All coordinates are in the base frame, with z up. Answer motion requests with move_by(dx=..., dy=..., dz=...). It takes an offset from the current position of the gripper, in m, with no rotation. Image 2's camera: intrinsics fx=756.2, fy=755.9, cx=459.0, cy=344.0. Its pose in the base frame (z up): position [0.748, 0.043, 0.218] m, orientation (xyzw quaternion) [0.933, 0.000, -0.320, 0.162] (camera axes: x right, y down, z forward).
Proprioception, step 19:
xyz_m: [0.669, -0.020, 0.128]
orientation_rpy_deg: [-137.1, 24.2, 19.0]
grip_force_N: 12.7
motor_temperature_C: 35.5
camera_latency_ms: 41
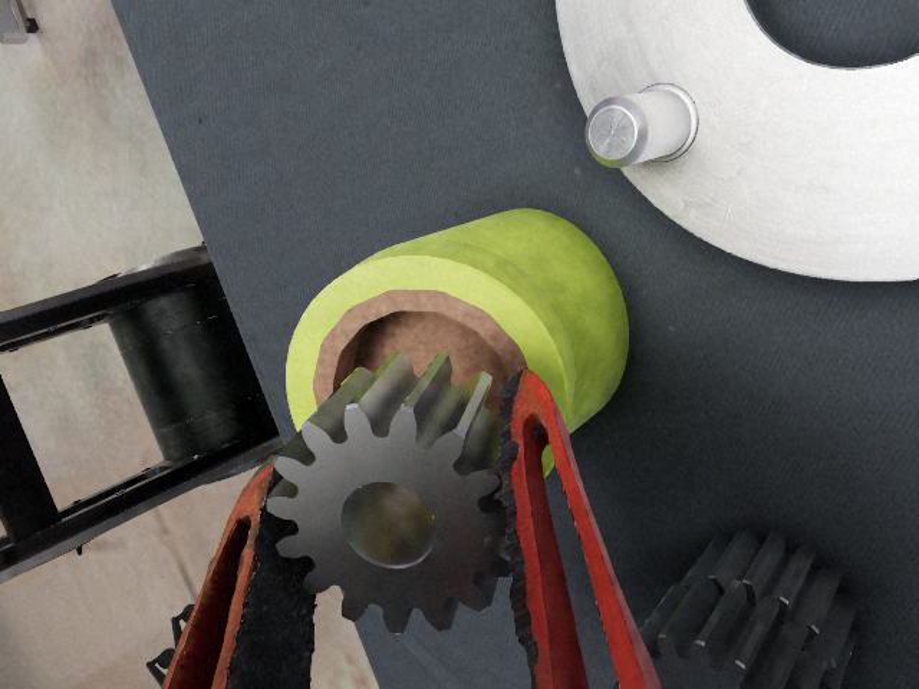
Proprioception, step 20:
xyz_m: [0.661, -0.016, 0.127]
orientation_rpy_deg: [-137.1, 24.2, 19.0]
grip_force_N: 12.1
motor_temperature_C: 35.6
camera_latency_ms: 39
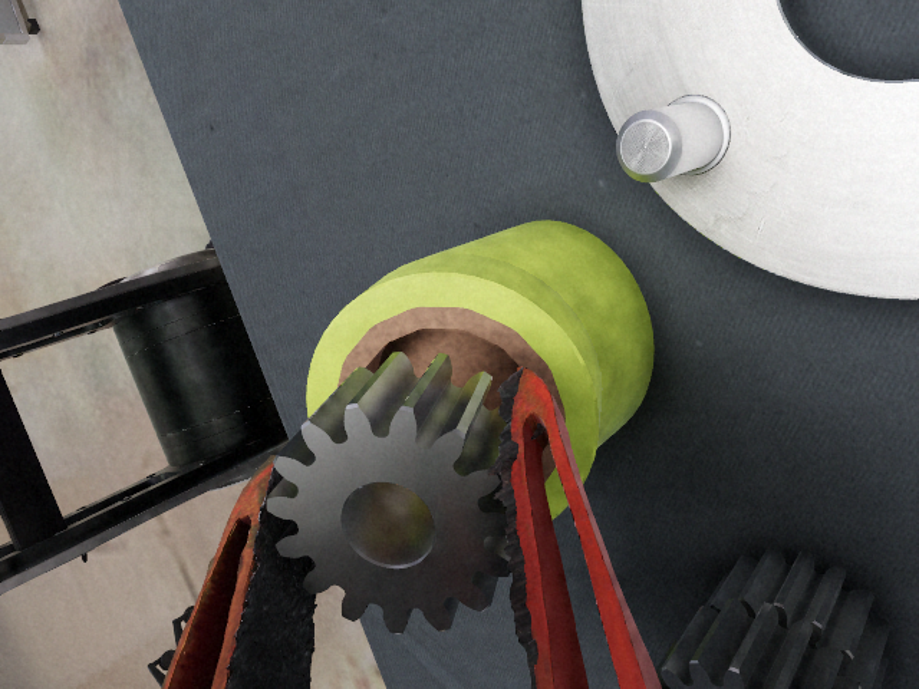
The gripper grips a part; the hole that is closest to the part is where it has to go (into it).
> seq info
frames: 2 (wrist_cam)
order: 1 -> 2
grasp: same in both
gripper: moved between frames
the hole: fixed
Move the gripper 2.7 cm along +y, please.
move_by(dx=0.000, dy=0.027, dz=0.000)
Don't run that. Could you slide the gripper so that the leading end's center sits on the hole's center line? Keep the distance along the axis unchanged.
move_by(dx=-0.002, dy=-0.004, dz=0.001)
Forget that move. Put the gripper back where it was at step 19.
move_by(dx=0.008, dy=-0.004, dz=0.001)
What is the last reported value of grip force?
12.1 N
